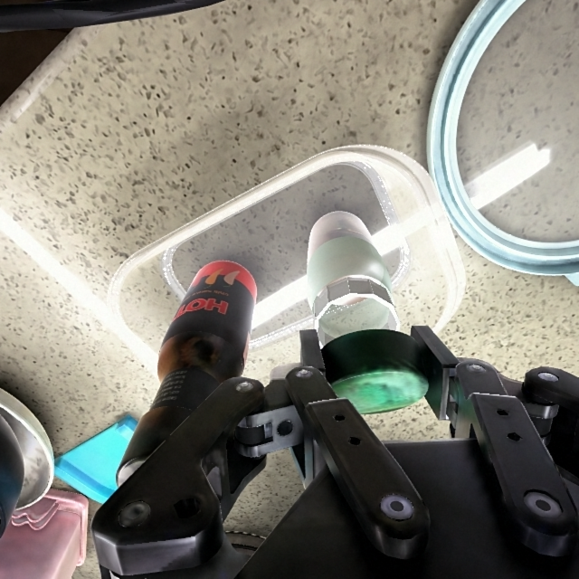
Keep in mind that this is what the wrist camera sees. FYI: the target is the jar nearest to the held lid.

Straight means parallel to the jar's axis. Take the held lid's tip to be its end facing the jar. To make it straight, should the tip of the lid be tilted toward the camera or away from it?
The tip should be tilted 23° away from the camera.

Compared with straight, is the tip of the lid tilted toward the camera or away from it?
The tip is tilted 23° toward the camera.

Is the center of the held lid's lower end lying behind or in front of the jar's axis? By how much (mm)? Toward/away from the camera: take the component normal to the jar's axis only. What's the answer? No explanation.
Behind, 7.3 mm
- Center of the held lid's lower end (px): (367, 355)
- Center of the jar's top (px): (356, 330)
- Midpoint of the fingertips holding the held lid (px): (362, 347)
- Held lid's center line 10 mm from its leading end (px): (371, 378)
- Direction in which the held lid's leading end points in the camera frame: [-0.03, -0.79, 0.62]
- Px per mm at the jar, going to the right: 2.4
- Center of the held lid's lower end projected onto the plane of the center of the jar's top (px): (364, 343)
